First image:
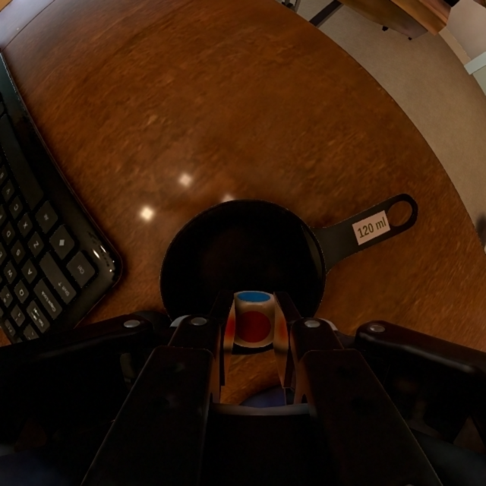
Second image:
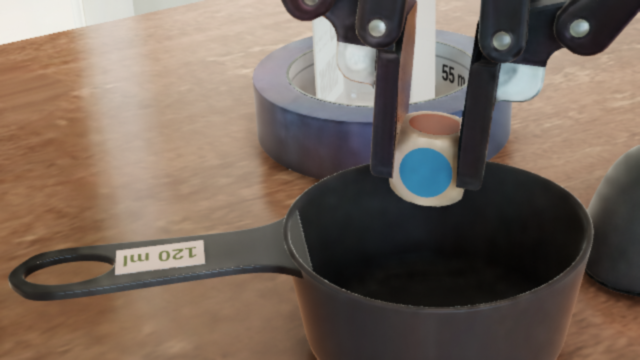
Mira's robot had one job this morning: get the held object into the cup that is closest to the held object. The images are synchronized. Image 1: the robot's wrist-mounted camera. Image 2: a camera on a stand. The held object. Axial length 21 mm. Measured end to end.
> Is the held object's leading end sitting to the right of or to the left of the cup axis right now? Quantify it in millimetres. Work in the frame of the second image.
Left, 2.6 mm

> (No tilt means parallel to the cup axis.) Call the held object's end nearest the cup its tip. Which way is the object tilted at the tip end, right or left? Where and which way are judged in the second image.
Left

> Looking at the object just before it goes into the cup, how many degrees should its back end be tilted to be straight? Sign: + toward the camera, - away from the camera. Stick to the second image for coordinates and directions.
+2°

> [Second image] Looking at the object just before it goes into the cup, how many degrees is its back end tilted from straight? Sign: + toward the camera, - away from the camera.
-2°

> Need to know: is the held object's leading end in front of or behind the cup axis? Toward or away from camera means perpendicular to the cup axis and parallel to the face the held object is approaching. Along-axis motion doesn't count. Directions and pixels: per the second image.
Behind

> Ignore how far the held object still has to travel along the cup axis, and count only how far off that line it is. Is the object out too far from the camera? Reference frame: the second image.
Yes

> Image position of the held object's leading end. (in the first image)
[252, 309]

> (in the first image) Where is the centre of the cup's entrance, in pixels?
[243, 282]

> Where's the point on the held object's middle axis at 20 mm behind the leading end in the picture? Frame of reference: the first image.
[252, 326]

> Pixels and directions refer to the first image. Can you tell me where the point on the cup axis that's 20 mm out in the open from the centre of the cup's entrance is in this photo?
[246, 292]

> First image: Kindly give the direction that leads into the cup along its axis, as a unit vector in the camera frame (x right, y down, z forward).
[-0.06, -0.04, 1.00]

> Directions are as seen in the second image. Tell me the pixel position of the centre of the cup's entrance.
[436, 223]

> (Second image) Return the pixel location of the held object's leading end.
[427, 190]

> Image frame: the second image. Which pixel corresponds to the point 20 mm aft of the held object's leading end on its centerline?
[435, 128]

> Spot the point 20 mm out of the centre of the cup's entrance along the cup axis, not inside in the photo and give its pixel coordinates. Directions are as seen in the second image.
[437, 160]

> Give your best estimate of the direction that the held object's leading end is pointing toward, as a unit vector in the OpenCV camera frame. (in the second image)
[-0.06, 0.89, 0.45]

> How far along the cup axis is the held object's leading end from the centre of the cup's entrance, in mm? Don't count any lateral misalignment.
3.0 mm

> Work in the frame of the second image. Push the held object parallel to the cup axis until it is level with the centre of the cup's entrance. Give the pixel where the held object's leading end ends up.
[427, 199]

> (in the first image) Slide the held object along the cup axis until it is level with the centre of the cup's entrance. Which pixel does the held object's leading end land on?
[252, 308]

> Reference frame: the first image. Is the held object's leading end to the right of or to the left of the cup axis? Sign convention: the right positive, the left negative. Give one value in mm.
0.3
